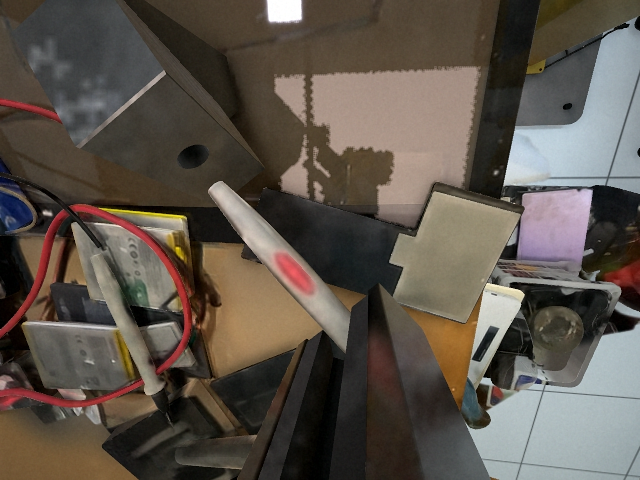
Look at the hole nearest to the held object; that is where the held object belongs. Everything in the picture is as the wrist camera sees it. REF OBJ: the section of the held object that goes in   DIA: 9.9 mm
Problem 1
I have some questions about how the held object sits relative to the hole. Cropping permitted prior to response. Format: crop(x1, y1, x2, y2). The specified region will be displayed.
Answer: crop(120, 130, 300, 310)
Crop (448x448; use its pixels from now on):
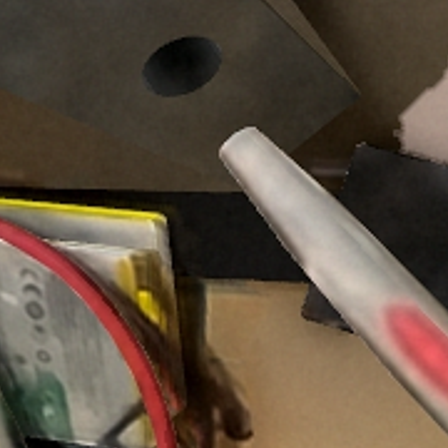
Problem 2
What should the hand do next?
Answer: Tilt the held object's rear end 8 deg left and 10 deg closer to the camera, pivoting on its leading end. Then guide it straight in.
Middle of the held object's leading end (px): [238, 142]
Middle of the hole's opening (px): [183, 67]
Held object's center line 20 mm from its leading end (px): [340, 255]
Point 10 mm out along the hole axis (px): [220, 123]
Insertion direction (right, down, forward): [-0.58, -0.79, 0.19]
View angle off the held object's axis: 69 deg
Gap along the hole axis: 14 mm
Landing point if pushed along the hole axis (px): [185, 65]
